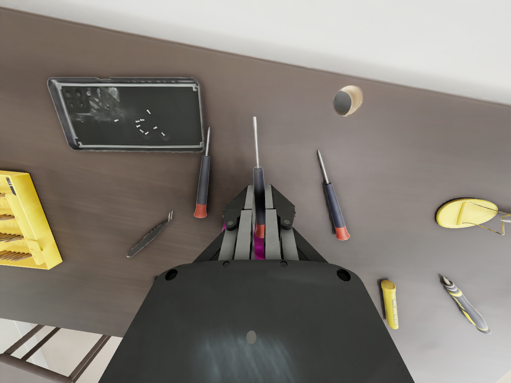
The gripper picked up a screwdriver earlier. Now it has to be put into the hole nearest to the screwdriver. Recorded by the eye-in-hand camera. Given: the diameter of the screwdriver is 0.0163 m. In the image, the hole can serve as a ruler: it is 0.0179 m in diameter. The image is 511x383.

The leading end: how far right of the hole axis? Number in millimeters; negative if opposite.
-6
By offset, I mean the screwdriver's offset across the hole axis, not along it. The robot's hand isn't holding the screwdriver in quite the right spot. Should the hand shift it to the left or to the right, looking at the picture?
It should shift it to the right.
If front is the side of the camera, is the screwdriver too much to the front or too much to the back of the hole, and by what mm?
Too much to the back, 17 mm.
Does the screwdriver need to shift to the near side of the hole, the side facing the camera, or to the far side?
near
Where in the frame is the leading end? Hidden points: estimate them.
(262, 233)
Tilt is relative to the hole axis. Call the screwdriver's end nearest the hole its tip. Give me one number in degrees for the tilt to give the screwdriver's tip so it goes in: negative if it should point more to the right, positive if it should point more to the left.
+15°
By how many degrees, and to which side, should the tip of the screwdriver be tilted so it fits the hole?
15° to the left
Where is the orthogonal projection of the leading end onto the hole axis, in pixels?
(264, 243)
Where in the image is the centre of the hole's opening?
(262, 252)
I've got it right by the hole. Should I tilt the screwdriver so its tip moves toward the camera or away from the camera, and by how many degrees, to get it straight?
Tip toward the camera, 16°
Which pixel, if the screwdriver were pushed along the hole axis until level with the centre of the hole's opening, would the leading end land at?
(259, 240)
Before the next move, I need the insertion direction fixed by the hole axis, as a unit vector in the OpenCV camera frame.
[-0.25, 0.92, 0.30]
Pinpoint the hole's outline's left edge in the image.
(254, 248)
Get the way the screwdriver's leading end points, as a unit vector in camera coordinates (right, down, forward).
[0.07, 0.86, 0.50]
